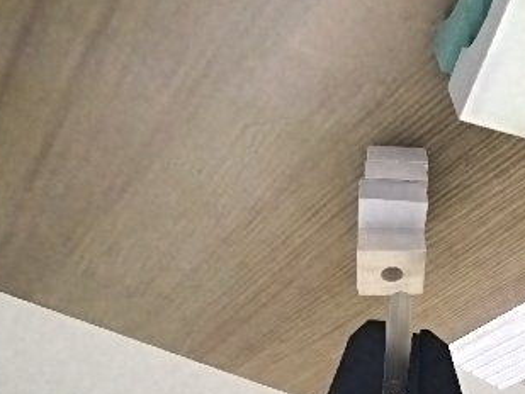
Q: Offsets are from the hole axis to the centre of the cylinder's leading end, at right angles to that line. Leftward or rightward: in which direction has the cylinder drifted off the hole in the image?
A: Rightward
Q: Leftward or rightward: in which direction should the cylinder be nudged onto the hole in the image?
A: Leftward
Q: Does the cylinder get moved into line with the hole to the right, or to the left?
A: left
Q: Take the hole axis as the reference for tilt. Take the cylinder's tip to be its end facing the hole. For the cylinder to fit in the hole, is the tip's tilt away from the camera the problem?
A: Yes
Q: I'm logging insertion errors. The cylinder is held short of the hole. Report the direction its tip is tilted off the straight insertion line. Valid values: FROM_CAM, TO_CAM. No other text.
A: FROM_CAM
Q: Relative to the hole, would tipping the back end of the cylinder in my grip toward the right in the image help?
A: Yes
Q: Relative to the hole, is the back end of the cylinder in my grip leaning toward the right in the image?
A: No
